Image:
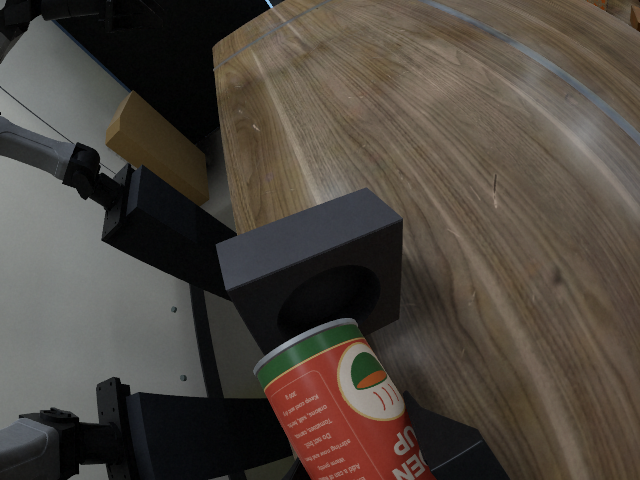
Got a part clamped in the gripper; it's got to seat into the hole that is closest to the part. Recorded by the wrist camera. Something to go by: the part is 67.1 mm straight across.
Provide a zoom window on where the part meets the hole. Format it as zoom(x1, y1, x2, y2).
zoom(120, 130, 470, 480)
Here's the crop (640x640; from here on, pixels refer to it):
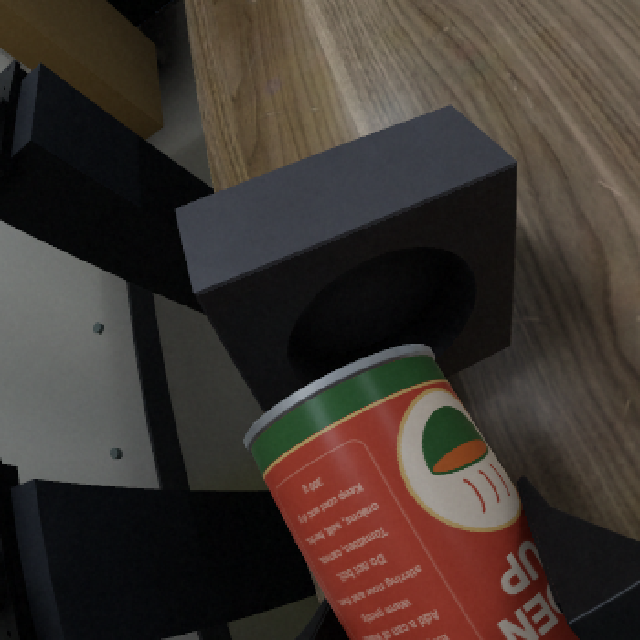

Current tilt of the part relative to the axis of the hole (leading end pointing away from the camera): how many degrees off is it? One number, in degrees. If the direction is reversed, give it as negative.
-18

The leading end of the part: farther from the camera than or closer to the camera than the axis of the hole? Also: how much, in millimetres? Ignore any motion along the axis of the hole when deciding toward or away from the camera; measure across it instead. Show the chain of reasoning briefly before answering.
Leading end at [340, 401], hole at [386, 329]
Gap along the axis ≈ 13.0 mm
Pushed straight in, it lands at [326, 371]
Its miss has a component of 9.8 px farther from the camera
Scale that way ≈ 1.75 px/mm
Offset = 9.8 / 1.75 = 5.6 mm
So: Farther, 5.6 mm

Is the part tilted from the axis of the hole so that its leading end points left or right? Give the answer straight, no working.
Left

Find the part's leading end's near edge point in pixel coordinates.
[320, 377]

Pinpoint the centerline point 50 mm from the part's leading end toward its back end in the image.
[417, 536]

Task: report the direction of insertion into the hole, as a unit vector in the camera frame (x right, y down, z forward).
[-0.38, -0.54, 0.75]

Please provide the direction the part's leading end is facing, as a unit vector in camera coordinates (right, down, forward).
[-0.47, -0.73, 0.50]

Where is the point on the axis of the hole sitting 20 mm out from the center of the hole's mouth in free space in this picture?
[413, 373]
